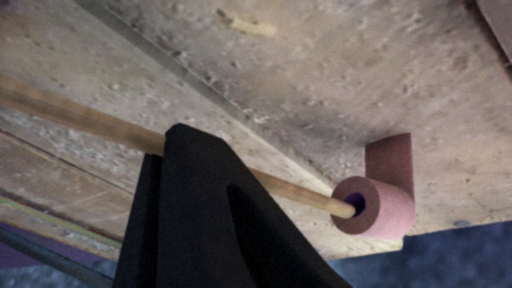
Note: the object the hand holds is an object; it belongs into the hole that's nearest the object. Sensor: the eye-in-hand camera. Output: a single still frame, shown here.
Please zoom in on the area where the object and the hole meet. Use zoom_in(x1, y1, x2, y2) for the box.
zoom_in(270, 160, 370, 260)
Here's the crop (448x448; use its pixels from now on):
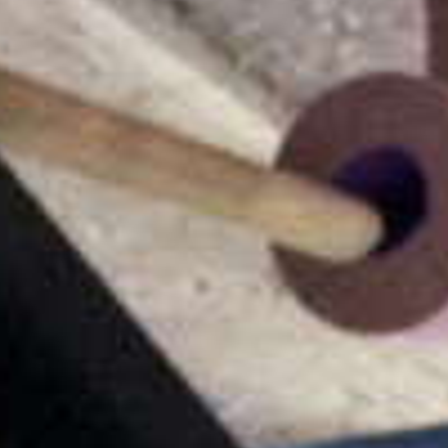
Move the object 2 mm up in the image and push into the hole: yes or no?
No. Swing the object's tail end 4.3° down in the image, pivoting on its leading end. Then make that move, and slide it straight in.
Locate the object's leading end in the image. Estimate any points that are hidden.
[353, 232]
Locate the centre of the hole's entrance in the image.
[375, 202]
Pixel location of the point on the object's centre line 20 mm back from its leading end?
[171, 168]
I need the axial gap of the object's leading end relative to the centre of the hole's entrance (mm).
1
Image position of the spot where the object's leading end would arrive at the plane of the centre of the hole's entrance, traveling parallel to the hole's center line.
[361, 234]
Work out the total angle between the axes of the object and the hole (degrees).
4.3
